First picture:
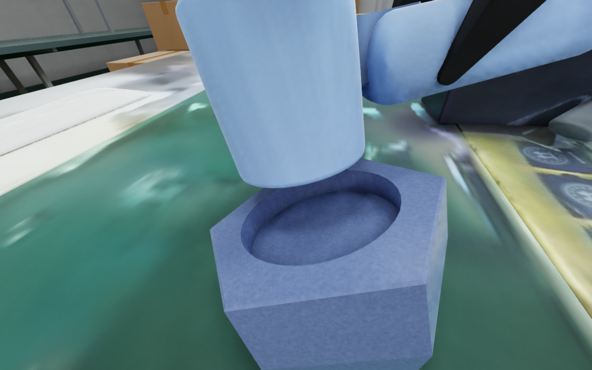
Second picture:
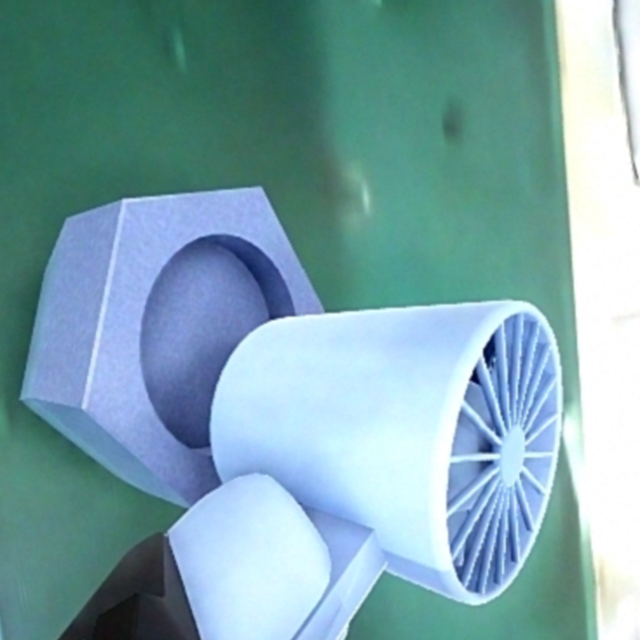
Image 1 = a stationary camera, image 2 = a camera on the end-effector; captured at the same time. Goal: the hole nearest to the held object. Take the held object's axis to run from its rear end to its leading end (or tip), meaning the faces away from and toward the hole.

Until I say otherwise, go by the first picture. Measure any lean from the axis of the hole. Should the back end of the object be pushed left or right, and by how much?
Left, 3.8°
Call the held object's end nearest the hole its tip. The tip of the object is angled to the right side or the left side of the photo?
It is angled to the left side.
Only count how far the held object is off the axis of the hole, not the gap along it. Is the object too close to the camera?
No.
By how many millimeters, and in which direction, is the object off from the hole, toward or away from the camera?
19.5 mm away from the camera
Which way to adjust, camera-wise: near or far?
Near.
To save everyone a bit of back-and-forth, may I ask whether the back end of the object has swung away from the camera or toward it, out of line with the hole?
Toward
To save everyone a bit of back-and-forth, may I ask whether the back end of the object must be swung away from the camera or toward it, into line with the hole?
Away
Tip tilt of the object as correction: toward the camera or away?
As correction, the tip should be tilted 2.5° toward the camera.
